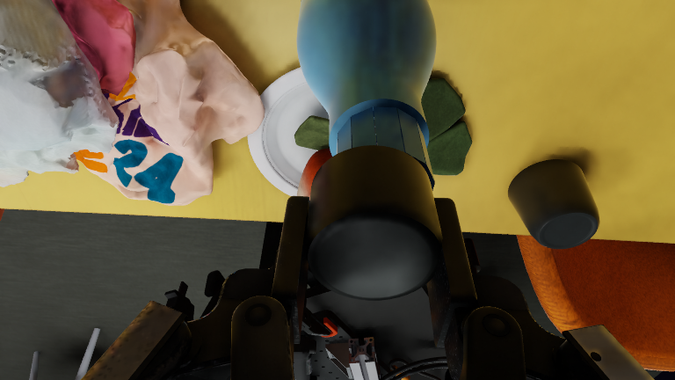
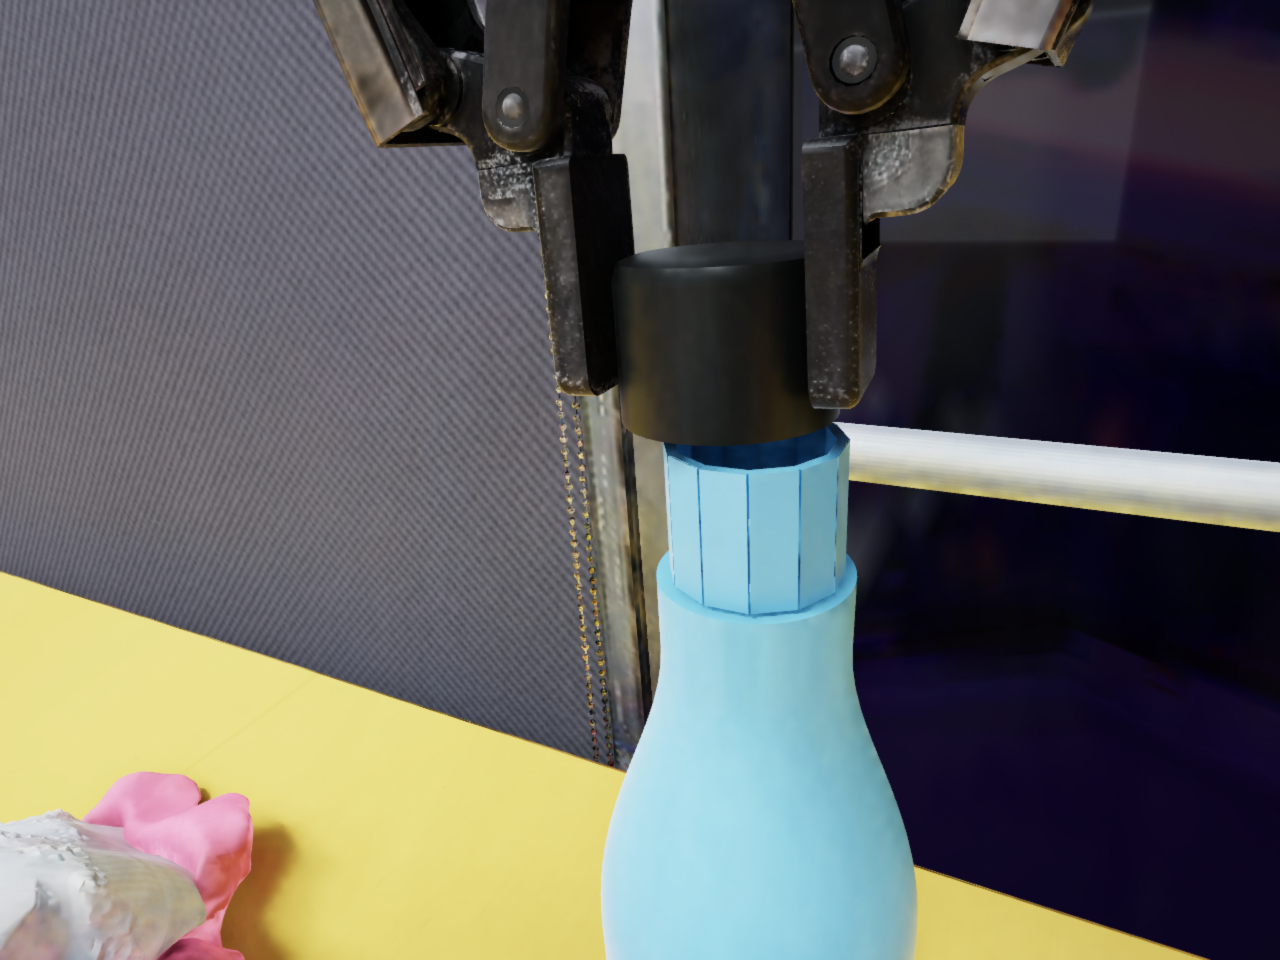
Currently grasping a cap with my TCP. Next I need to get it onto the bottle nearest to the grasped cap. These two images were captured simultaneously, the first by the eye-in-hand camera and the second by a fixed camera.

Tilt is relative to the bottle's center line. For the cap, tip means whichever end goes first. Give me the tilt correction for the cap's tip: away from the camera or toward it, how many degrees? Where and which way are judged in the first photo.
Toward the camera, 3°
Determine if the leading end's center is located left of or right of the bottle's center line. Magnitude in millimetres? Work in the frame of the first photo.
5 mm left
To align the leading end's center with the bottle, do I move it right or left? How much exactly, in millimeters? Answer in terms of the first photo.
5 mm right
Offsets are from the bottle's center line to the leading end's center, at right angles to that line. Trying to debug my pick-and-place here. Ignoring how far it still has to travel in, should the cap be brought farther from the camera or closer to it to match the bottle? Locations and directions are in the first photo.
Farther
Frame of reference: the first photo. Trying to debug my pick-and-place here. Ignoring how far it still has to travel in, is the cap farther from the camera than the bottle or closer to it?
Closer
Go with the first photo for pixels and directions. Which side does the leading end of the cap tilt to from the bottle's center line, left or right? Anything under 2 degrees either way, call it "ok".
ok
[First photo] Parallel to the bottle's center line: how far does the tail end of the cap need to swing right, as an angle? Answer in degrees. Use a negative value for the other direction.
1
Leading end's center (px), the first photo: (370, 194)
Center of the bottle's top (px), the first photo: (384, 190)
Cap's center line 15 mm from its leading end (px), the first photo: (371, 227)
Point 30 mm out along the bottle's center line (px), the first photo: (393, 264)
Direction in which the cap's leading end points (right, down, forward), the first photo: [0.04, -0.63, 0.77]
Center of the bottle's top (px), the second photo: (754, 438)
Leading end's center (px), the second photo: (729, 414)
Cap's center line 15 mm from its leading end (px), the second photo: (725, 327)
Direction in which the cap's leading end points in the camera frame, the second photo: [0.07, 0.94, 0.33]
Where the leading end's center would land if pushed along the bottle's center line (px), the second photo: (729, 433)
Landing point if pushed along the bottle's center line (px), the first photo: (369, 186)
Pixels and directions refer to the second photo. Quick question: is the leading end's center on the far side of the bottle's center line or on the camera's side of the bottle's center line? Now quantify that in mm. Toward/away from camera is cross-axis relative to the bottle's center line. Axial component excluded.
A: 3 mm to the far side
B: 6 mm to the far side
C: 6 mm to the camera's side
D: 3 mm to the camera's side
A
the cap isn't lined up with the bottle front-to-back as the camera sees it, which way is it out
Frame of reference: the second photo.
back, away from the camera
